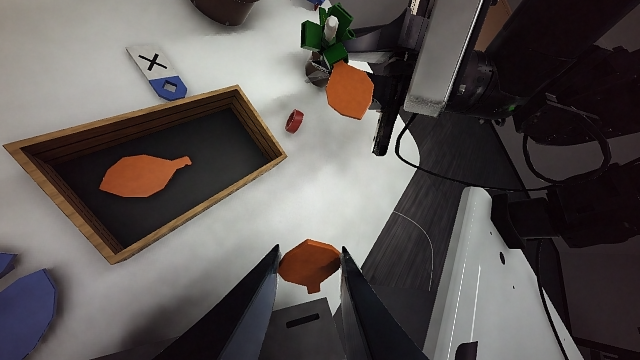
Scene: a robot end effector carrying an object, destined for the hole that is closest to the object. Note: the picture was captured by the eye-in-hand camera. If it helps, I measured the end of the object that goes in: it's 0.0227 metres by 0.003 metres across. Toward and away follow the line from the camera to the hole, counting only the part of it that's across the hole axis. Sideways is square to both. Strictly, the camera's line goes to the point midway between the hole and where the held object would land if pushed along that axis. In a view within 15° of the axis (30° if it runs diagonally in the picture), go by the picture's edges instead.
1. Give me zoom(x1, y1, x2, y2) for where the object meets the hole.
zoom(280, 180, 430, 330)
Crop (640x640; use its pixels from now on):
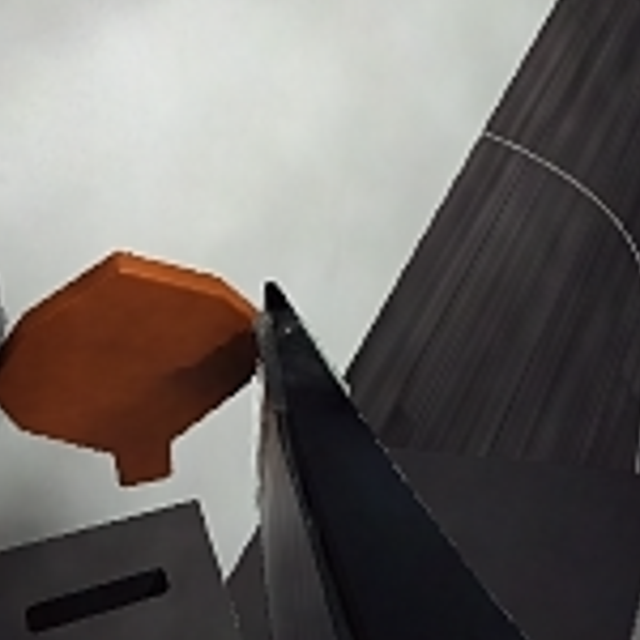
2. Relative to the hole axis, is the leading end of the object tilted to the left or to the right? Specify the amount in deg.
Right, 10°
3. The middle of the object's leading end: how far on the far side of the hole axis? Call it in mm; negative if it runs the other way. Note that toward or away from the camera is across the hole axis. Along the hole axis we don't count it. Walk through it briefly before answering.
Leading end at (145, 472), hole at (98, 599)
Gap along the axis ≈ 29.1 mm
Pushed straight in, it lands at (110, 558)
Its miss has a component of 41.9 px further from the camera
Scale that way ≈ 6.78 px/mm
Offset = 41.9 / 6.78 = 6.2 mm
=> 6.2
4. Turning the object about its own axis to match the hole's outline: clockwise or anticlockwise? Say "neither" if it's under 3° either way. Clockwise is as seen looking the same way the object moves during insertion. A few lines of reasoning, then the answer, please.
Across its leading end, its midline runs from (118, 478) to (171, 467)
Matched to the hole, that would run from (118, 482) to (170, 463)
So it's rolled about 7° clockwise
=> Anticlockwise
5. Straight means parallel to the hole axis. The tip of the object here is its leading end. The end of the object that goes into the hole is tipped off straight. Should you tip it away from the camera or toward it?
toward
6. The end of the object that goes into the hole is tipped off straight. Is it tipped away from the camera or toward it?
away
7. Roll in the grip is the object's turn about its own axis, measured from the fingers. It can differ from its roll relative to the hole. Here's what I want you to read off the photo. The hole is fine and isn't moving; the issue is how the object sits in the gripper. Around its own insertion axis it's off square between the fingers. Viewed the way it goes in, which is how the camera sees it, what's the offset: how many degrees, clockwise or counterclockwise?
12 degrees counterclockwise
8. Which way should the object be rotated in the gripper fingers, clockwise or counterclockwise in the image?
Clockwise
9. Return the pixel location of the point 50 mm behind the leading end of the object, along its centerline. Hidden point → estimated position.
(122, 299)
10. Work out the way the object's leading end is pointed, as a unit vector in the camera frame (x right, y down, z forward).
[0.03, 0.75, 0.66]
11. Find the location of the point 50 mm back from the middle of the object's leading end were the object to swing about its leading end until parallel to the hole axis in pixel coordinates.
(231, 258)
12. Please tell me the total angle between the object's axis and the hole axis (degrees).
16°
